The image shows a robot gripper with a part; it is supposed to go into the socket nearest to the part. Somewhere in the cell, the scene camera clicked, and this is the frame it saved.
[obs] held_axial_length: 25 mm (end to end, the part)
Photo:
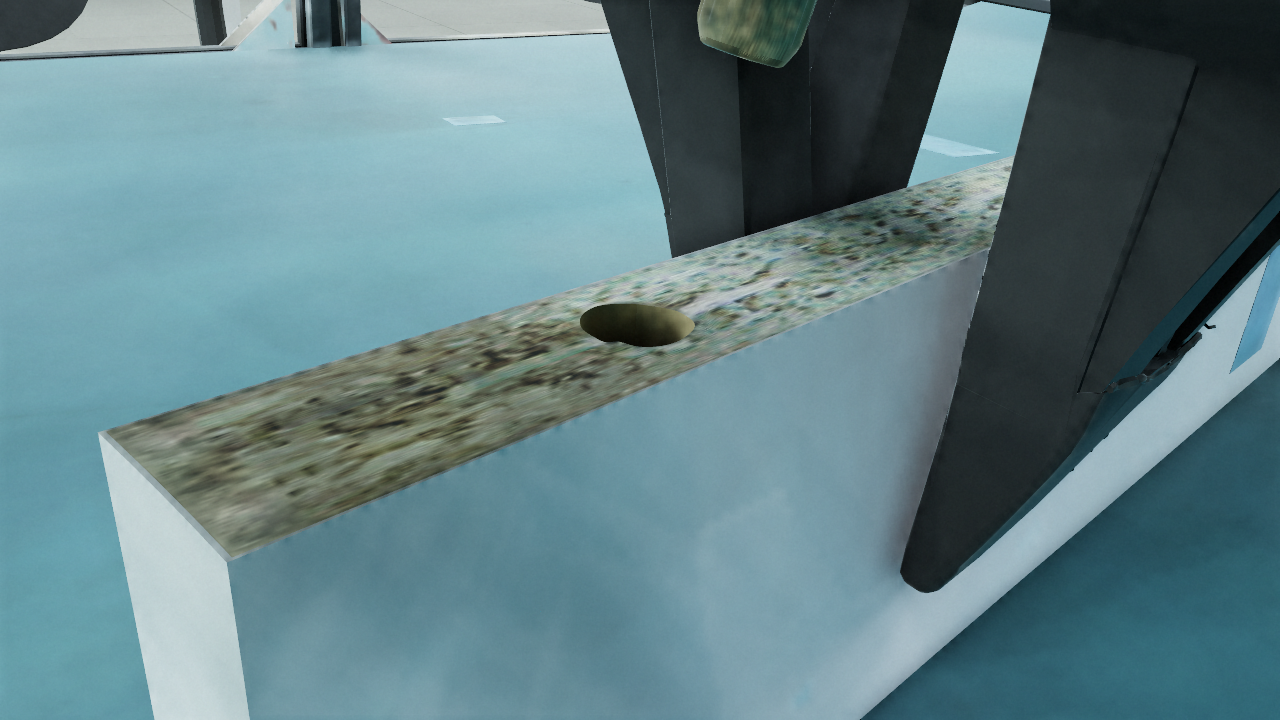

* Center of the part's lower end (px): (740, 57)
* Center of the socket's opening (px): (637, 323)
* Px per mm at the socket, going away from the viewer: 5.6
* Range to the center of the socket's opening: 7.8 cm
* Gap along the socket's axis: 18 mm
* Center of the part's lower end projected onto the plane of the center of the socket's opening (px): (715, 297)

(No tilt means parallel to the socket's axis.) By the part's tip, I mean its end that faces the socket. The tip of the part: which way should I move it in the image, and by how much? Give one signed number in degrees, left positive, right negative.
-13°

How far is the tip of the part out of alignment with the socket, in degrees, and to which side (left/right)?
13 degrees, left

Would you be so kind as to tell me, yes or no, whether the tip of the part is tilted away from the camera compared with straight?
No

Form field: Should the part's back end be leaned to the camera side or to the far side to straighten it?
The back end should be leaned 7° to the camera side.

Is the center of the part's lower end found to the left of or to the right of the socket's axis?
Right

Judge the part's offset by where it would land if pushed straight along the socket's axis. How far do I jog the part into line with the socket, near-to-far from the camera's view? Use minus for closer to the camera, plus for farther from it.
-6 mm

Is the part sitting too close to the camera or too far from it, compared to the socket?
Too far
